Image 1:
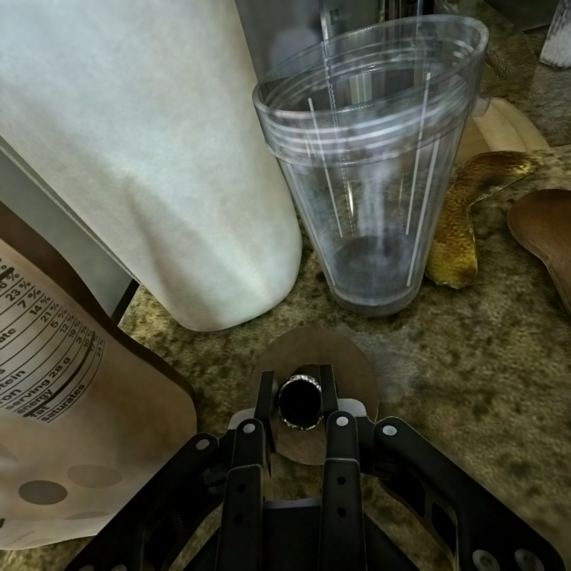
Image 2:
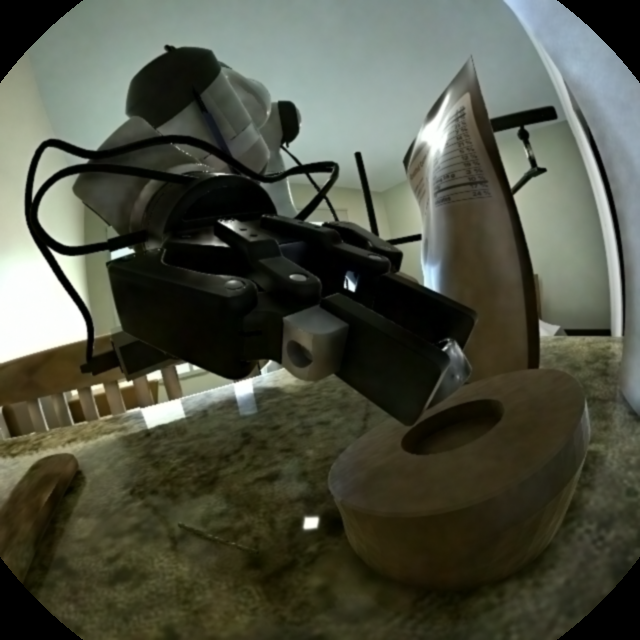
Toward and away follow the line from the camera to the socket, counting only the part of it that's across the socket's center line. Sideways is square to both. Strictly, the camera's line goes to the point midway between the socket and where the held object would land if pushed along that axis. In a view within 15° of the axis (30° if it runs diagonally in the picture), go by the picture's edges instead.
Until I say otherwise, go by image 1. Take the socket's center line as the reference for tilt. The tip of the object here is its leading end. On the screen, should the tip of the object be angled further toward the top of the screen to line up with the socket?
No
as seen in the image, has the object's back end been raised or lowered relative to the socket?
it's been lowered.
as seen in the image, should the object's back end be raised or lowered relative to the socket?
it should be raised.
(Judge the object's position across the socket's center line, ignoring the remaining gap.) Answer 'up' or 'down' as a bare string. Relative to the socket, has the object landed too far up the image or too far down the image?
down
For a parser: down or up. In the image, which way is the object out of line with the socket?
down
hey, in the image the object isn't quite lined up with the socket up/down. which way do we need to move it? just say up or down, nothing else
up
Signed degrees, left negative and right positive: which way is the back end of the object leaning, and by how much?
+8°
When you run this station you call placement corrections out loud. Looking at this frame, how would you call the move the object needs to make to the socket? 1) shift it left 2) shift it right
2
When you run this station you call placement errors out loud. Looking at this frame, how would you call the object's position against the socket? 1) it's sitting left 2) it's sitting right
1
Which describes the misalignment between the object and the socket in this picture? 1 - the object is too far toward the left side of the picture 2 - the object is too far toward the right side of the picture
1
